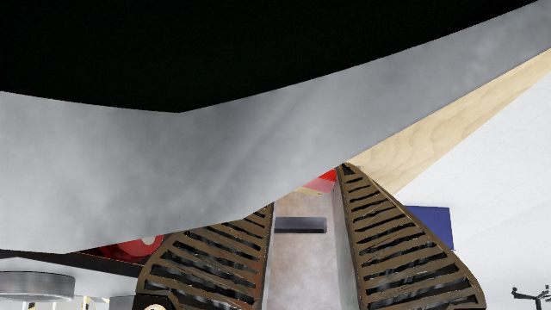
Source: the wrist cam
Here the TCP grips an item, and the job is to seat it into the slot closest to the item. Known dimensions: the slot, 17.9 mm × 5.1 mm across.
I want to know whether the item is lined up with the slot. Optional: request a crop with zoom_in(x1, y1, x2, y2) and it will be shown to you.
zoom_in(240, 120, 360, 240)
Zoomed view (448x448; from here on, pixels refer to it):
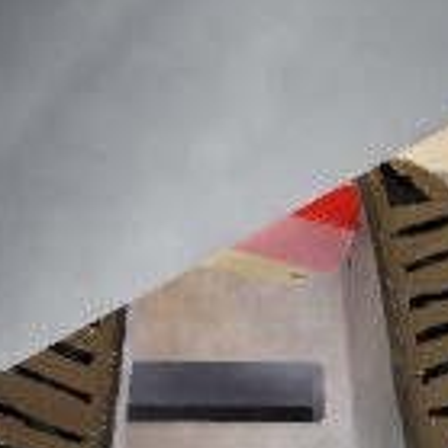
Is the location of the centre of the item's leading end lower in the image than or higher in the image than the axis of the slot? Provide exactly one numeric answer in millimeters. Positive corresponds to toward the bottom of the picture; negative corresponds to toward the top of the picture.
-8.8
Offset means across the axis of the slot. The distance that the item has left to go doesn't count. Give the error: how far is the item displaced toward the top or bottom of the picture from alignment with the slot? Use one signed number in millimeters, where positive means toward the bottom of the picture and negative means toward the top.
-8.8 mm
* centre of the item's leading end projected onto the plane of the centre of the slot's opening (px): (226, 288)
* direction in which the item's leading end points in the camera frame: [-0.01, 0.24, 0.97]
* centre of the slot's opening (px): (214, 391)
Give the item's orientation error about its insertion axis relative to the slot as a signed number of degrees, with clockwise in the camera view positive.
14°
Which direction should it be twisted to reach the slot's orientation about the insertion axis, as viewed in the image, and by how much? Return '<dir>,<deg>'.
counterclockwise,14
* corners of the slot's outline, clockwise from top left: (106, 360), (323, 362), (324, 422), (105, 421)
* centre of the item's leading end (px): (228, 256)
